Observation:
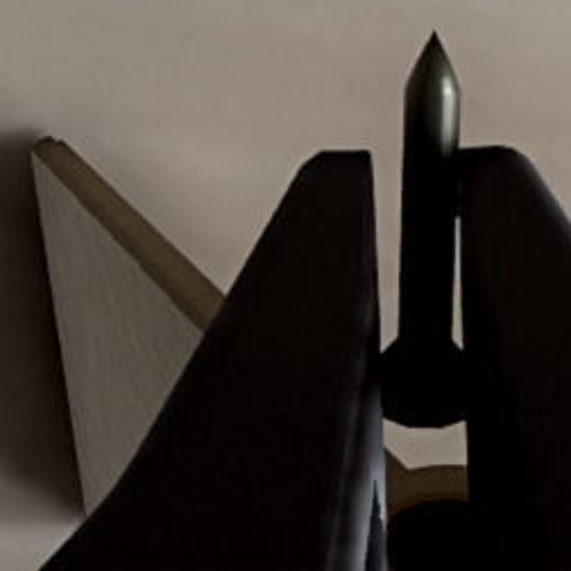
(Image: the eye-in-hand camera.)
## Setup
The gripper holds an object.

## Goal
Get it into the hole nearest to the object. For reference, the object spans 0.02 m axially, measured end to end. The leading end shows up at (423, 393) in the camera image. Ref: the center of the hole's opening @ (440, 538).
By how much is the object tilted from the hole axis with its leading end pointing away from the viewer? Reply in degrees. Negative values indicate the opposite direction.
1.2
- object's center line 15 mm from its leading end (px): (431, 125)
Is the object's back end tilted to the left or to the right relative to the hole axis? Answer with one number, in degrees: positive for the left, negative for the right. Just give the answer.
-6.5
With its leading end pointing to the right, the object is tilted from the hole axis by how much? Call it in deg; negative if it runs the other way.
-6.5
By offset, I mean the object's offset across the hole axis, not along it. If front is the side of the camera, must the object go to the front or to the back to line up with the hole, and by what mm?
To the back, 1.8 mm.
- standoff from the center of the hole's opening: 10.0 mm
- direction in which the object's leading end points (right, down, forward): [-0.01, 0.95, 0.30]
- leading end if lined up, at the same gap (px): (424, 372)
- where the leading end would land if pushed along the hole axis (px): (440, 561)
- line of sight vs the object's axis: 55.1°
